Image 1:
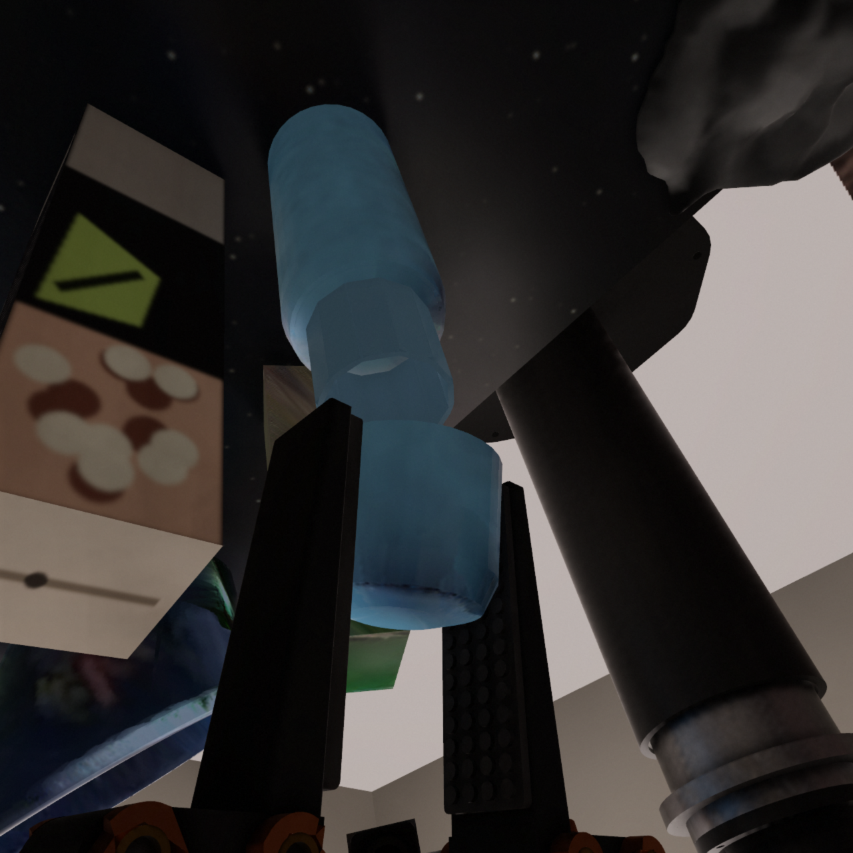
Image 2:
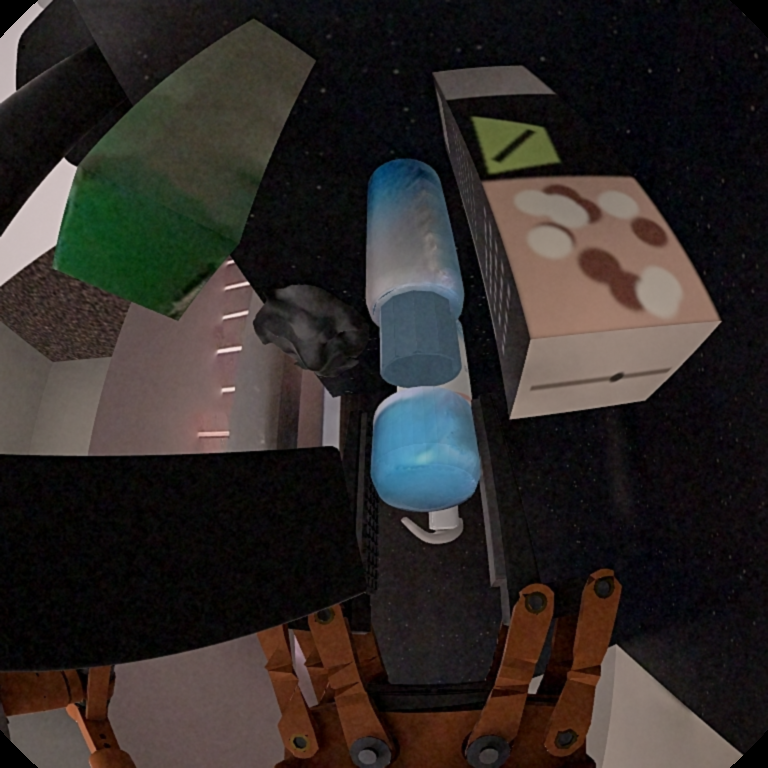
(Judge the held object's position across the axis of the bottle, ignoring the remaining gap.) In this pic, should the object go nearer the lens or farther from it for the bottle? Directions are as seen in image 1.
Farther
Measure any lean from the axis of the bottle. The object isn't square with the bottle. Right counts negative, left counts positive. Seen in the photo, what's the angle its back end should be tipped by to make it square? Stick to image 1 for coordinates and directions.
-17°
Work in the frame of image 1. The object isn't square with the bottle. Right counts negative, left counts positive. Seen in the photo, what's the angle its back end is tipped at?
17°
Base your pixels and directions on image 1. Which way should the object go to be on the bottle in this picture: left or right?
left
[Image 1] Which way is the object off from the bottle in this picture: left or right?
right
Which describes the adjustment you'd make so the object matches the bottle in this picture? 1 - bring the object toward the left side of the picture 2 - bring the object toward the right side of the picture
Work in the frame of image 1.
1
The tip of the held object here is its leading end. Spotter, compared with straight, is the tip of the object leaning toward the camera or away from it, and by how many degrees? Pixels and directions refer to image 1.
Toward the camera, 14°
